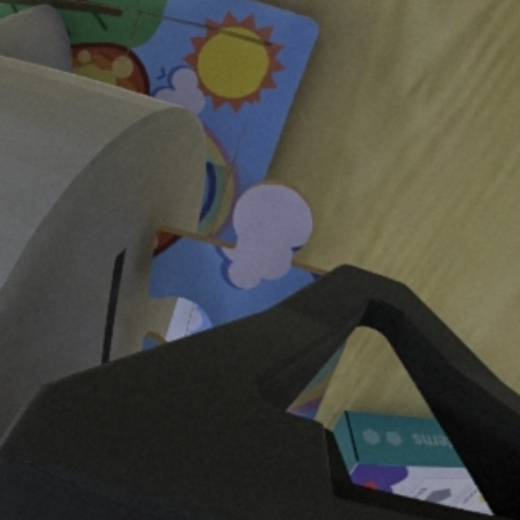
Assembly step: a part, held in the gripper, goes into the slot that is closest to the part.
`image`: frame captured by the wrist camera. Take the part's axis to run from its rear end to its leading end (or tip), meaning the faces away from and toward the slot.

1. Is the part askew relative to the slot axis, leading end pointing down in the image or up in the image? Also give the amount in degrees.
down, 5°

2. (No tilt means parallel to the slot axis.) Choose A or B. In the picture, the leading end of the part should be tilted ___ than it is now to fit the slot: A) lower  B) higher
B

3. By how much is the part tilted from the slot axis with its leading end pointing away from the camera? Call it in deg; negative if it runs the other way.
+1

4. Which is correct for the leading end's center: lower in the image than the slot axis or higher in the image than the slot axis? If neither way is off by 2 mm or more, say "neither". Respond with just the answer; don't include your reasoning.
higher

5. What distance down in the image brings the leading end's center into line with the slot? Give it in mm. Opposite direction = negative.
+20
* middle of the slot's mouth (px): (101, 395)
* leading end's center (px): (147, 313)
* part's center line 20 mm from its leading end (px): (235, 338)
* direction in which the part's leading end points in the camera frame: [-0.95, -0.27, -0.13]
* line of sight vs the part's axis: 78°
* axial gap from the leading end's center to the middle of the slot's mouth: 3 mm
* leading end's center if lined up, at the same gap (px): (115, 401)
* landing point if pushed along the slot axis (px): (132, 308)
